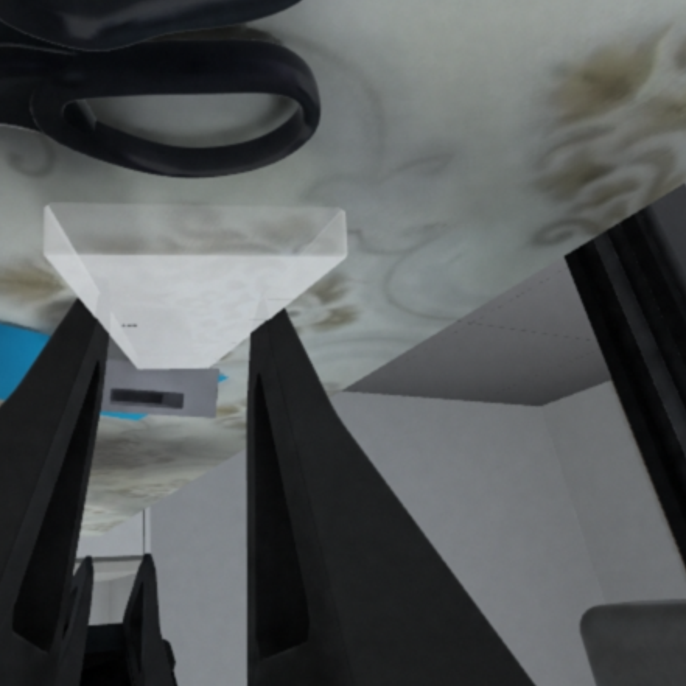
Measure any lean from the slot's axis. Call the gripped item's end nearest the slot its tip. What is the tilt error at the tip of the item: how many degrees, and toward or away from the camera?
16° away from the camera

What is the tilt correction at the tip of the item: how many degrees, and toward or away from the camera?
16° toward the camera

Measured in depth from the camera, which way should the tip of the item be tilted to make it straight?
Toward the camera

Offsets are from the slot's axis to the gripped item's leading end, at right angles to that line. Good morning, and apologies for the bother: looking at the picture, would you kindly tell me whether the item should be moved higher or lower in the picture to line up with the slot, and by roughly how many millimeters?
Lower, by 16.1 mm

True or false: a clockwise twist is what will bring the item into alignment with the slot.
True

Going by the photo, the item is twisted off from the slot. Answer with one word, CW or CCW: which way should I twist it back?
CW

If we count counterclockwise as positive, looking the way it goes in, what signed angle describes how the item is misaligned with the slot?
5°

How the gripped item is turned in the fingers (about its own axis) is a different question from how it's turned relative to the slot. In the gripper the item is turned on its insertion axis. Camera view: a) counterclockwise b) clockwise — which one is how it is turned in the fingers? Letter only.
a

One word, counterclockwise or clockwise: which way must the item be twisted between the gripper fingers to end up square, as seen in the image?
clockwise

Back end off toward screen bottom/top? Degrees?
Toward screen top, 2°

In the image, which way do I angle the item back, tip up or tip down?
Tip up

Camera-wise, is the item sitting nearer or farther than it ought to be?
farther

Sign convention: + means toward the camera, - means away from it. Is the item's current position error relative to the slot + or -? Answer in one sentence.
The error is -.
